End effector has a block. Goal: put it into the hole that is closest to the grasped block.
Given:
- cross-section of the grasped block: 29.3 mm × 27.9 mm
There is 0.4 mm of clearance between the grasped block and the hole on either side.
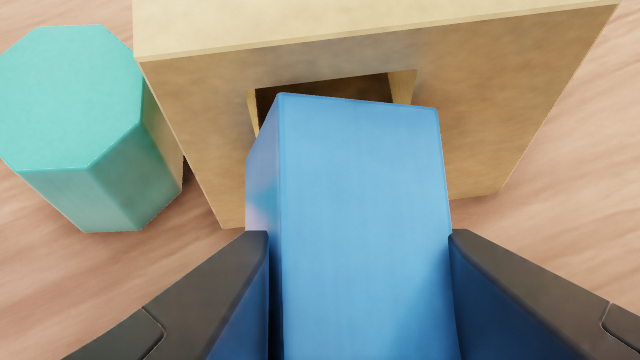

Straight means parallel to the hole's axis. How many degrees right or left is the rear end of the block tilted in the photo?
5° left.
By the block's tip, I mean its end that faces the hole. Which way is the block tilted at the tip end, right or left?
Right
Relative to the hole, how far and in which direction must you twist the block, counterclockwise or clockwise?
Twist it 18° counterclockwise.
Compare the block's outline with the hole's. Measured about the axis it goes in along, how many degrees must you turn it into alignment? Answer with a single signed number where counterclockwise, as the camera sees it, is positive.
+18 degrees
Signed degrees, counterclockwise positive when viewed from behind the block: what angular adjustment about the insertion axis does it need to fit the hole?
+18
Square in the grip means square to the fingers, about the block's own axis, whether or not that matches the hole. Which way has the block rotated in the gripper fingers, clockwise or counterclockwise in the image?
Clockwise
